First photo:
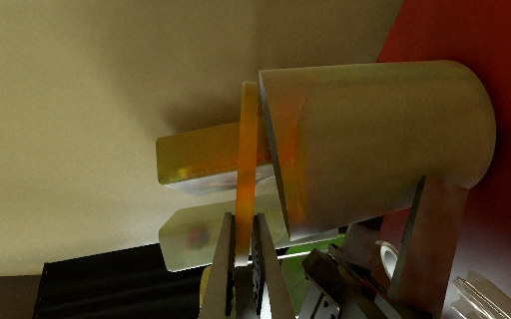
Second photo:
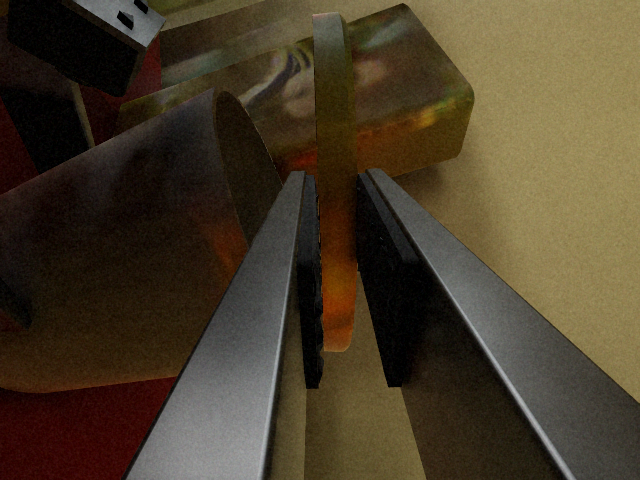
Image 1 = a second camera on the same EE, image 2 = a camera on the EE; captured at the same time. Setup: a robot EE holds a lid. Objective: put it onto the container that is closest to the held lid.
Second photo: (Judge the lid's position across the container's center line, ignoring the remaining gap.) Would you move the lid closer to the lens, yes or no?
No

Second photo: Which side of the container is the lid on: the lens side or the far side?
the lens side

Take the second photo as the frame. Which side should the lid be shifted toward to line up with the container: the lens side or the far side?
the far side

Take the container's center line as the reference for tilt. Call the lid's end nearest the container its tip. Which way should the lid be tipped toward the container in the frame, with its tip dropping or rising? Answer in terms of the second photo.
dropping

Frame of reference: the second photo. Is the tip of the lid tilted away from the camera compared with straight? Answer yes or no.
no

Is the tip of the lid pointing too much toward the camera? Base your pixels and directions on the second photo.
Yes

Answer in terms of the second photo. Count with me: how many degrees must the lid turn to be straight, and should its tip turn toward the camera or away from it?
4 degrees, away from the camera.

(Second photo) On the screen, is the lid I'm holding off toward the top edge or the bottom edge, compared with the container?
top

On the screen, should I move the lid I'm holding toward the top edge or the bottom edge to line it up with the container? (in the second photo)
bottom

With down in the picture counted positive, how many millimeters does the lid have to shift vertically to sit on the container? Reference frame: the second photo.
6.8 mm
